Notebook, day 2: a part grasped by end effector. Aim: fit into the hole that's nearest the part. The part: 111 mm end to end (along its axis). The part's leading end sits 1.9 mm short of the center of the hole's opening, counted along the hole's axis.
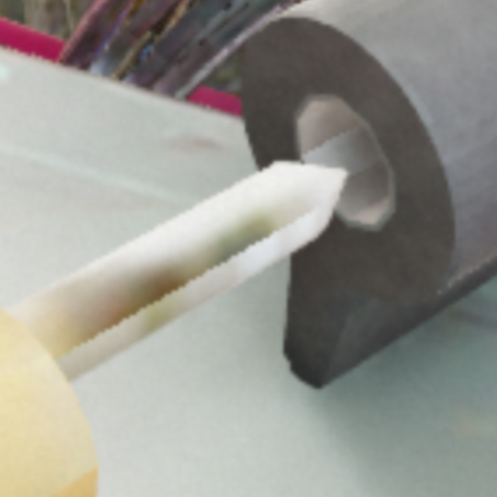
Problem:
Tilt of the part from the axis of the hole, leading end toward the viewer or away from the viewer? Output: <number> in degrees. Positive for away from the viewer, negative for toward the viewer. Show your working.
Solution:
If it were straight, the part would be seen about 58° from end-on
It's seen about 51° from end-on
Its back end leans 58 - 51 = 7° toward the viewer, so its leading end points away from the viewer
Final answer: +7
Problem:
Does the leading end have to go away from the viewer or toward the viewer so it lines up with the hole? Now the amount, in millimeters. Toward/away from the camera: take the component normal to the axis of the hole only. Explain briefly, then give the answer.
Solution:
Leading end at (348, 170), hole at (343, 162)
Gap along the axis ≈ 1.9 mm
Pushed straight in, it lands at (369, 158)
Its miss has a component of 24.2 px toward the viewer
Scale that way ≈ 7.87 px/mm
Offset = 24.2 / 7.87 = 3.1 mm
Final answer: Away, 3.1 mm
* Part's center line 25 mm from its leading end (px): (58, 336)
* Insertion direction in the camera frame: [0.65, -0.41, 0.64]
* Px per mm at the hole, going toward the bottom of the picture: 14.5
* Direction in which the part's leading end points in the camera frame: [0.57, -0.38, 0.73]
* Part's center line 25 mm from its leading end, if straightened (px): (35, 345)
